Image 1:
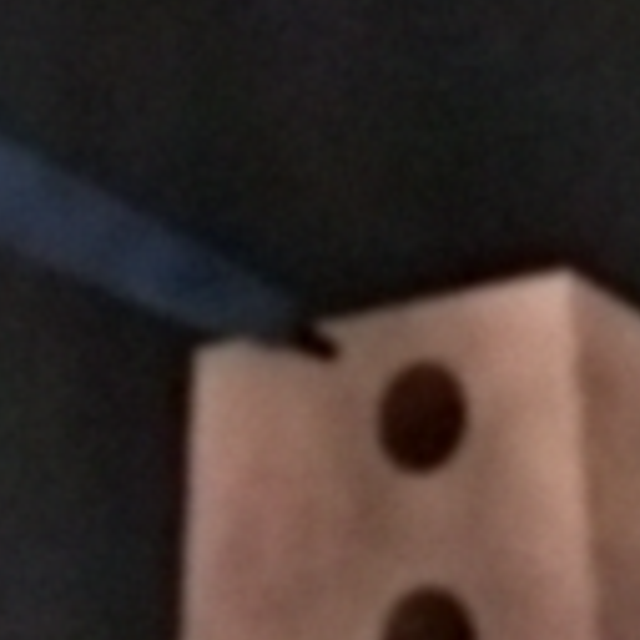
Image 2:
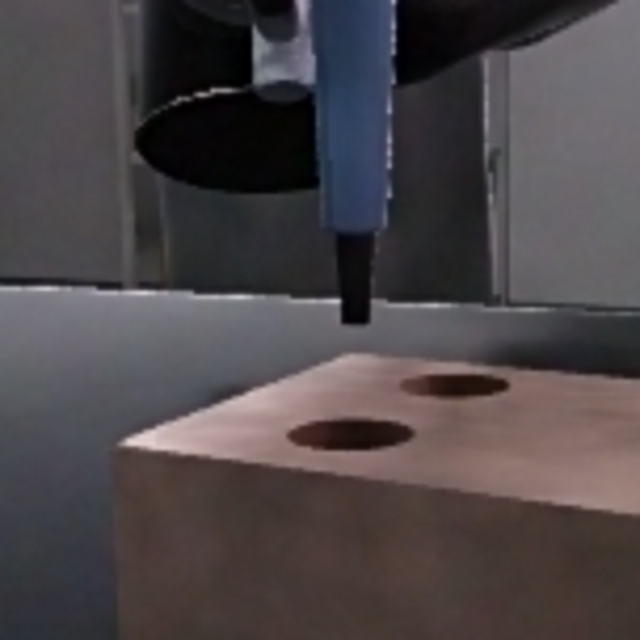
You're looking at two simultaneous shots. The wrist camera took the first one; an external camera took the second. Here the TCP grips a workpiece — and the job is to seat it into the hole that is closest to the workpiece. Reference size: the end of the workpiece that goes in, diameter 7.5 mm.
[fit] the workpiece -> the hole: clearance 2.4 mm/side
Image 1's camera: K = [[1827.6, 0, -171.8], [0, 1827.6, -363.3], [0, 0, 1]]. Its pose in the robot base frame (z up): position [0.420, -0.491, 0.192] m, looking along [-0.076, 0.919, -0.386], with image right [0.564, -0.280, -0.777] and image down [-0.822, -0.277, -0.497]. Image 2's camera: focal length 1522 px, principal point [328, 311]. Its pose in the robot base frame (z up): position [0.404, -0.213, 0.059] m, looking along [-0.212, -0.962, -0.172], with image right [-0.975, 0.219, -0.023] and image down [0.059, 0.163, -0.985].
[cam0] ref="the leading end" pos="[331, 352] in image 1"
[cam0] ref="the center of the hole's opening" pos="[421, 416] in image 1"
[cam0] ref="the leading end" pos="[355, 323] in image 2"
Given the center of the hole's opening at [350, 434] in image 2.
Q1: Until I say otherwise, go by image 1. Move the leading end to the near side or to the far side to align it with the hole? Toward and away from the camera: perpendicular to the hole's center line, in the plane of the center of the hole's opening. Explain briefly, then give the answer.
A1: Image 1: leading end at [331, 352], hole at [421, 416]
Image 2: leading end at [355, 323], hole at [350, 434]
Let g be the gap along the axis, d the offset away from image 1's camera, and s the offset downward in image 1
s ≈ -1.7 mm
In image 1 it looks 10.6 mm out along the axis: 0.66 g + 0.75 d = 10.6
In image 2 it looks 10.0 mm out along the axis: 0.97 g - 0.21 d + 0.13 s = 10.0
Solving: g = 11.4 mm, d = 4.1 mm
Answer: near side

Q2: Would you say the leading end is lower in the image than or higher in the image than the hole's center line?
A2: higher

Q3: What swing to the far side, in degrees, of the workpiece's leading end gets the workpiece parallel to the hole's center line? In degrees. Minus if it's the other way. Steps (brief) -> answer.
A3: If it were straight, the workpiece would be seen about 44° from end-on
It's seen about 43° from end-on
Its back end leans 44 - 43 = 1° to the near side, so its leading end points to the far side
Answer: -1
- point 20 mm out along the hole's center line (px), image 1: [297, 353]
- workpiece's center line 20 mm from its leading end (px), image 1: [203, 290]
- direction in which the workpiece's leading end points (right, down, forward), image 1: [0.78, 0.48, 0.40]
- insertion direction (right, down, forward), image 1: [0.78, 0.50, 0.39]
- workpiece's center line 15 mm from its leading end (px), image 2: [353, 158]
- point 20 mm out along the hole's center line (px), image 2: [346, 224]
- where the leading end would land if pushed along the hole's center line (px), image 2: [358, 445]
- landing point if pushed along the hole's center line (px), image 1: [400, 388]

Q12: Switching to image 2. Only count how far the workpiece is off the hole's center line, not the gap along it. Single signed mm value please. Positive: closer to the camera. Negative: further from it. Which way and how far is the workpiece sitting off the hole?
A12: 4.4
